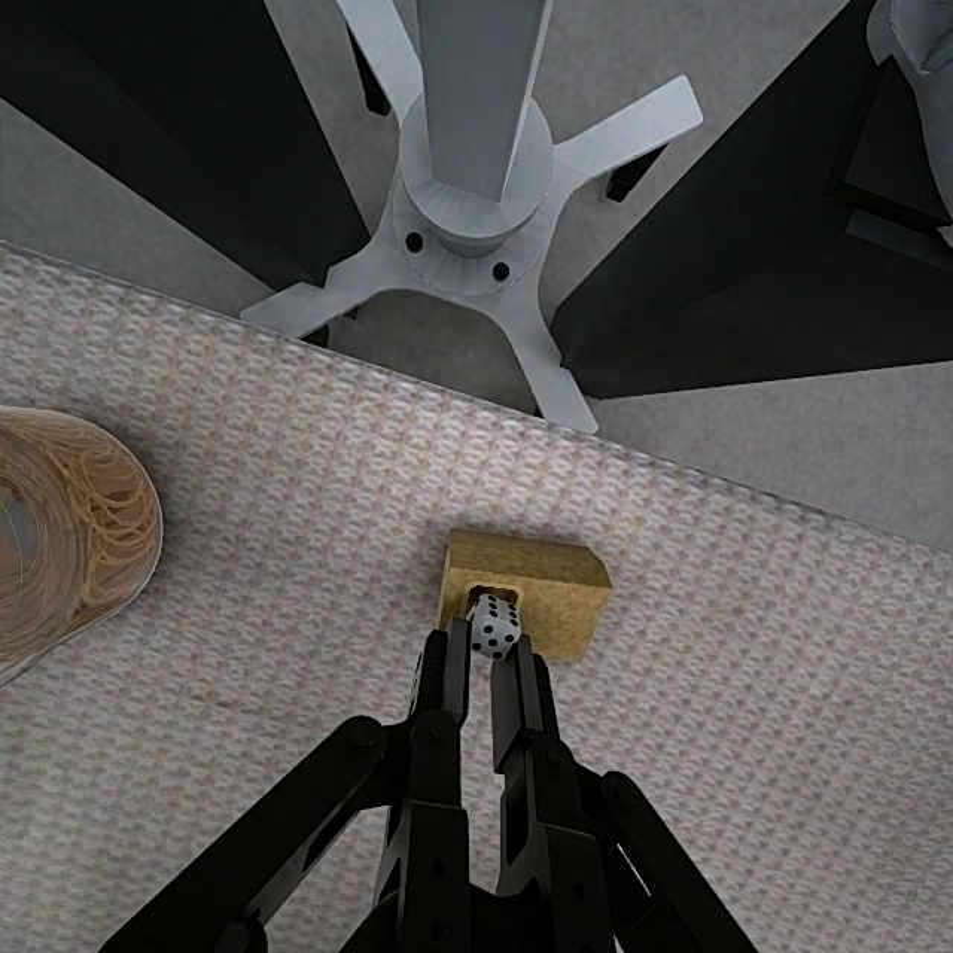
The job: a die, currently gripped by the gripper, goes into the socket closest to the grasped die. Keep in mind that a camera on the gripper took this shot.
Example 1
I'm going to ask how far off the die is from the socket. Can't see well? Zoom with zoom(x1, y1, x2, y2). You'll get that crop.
zoom(440, 520, 590, 670)
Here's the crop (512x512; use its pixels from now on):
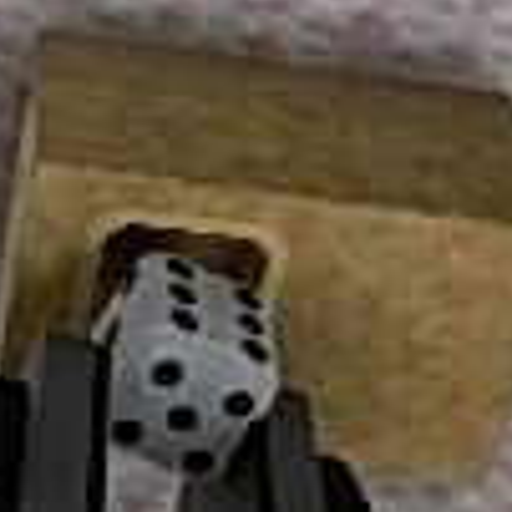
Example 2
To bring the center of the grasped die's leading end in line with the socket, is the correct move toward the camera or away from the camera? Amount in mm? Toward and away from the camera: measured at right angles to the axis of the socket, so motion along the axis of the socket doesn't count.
toward, 0.1 mm
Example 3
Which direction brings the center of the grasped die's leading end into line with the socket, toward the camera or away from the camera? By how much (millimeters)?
toward, 0.1 mm
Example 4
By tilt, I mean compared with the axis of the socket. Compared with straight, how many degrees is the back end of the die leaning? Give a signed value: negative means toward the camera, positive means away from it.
-8°
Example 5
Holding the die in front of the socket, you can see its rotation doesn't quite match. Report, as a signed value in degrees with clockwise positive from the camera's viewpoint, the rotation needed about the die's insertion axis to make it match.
-19 degrees
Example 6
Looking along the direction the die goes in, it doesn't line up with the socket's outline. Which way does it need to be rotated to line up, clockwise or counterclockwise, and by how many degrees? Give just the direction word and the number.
counterclockwise 19
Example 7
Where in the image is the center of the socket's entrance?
(176, 292)
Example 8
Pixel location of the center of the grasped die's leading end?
(175, 314)
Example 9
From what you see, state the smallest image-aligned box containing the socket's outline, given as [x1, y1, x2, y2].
[82, 220, 275, 359]
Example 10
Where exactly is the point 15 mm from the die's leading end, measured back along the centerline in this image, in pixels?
(183, 416)
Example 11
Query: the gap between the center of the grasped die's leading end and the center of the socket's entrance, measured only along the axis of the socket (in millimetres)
3.1 mm
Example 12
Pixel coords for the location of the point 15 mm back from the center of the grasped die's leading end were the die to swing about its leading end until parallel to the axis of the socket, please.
(179, 432)
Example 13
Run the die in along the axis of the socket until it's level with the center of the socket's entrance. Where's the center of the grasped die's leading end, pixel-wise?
(174, 293)
